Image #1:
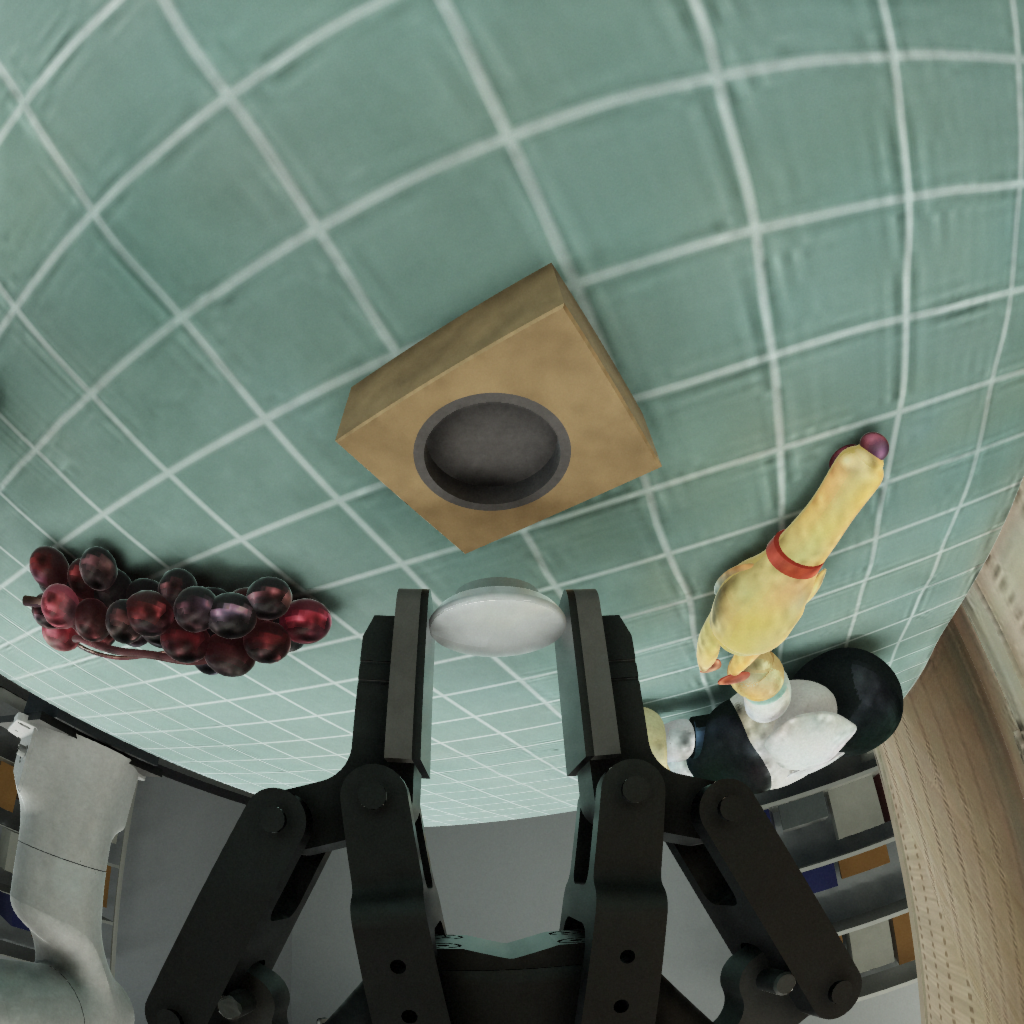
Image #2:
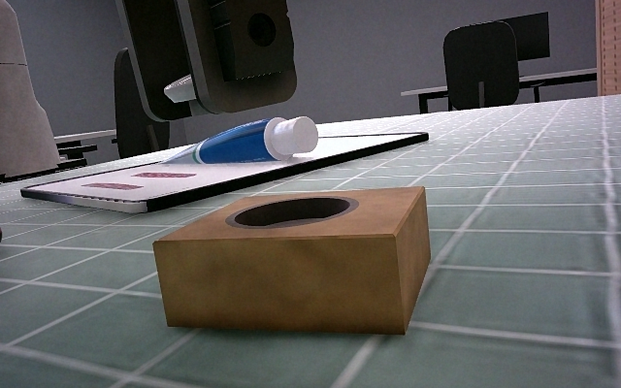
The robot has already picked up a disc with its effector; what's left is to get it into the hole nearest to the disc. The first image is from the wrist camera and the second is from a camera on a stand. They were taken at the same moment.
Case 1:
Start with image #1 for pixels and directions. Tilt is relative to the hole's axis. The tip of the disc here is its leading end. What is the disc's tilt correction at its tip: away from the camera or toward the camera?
The tip needs 4° away from the camera.
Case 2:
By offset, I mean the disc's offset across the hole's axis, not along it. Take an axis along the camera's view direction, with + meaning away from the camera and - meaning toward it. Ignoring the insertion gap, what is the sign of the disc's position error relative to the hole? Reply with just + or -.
+
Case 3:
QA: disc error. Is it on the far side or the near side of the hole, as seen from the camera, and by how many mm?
Far side, 14.8 mm
